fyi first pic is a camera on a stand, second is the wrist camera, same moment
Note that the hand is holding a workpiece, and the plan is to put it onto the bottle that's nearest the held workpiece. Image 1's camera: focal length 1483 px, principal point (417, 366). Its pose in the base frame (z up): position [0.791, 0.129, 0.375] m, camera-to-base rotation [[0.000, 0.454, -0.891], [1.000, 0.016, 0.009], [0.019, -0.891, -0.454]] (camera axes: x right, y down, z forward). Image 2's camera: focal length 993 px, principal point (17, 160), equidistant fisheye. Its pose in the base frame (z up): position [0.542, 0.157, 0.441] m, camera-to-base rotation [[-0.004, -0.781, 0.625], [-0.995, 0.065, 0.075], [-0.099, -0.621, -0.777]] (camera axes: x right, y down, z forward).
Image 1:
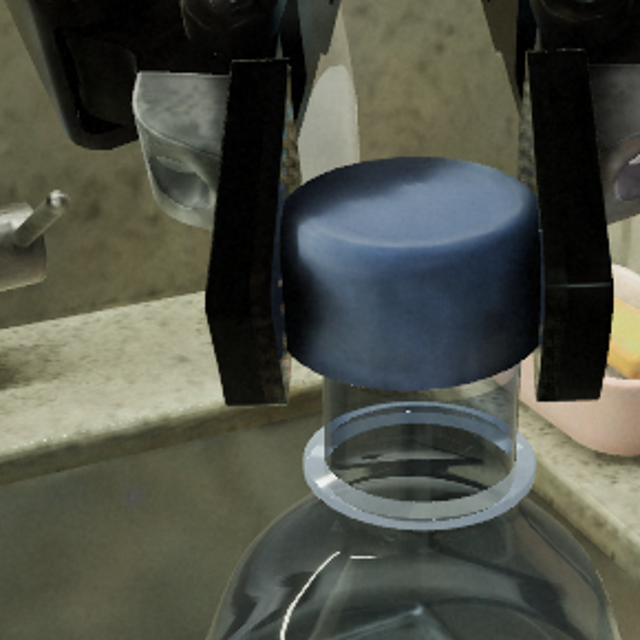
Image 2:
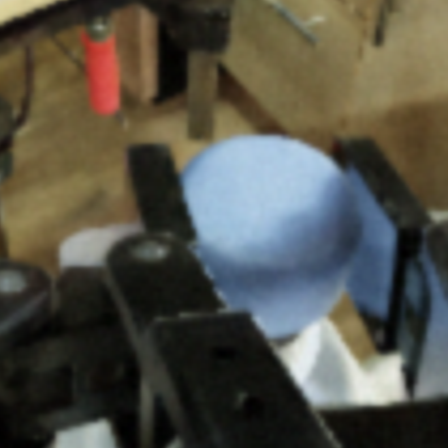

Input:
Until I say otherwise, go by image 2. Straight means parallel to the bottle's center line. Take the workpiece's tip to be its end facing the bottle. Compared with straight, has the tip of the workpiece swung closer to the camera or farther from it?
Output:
closer
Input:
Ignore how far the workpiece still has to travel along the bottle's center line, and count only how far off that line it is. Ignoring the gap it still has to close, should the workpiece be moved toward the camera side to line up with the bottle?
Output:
Yes
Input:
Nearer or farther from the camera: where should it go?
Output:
nearer
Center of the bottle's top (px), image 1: (420, 451)
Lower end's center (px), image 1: (413, 323)
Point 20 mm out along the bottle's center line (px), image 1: (423, 307)
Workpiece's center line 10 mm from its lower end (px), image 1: (410, 247)
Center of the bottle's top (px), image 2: (241, 329)
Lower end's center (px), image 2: (256, 258)
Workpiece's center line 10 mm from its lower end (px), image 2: (264, 222)
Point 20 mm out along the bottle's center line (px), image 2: (251, 272)
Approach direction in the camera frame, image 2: [0.10, 0.62, 0.78]
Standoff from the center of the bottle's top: 19.3 mm
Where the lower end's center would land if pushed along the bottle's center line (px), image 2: (245, 314)
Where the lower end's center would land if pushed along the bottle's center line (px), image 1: (410, 463)
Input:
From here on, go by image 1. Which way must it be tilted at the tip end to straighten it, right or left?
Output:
left
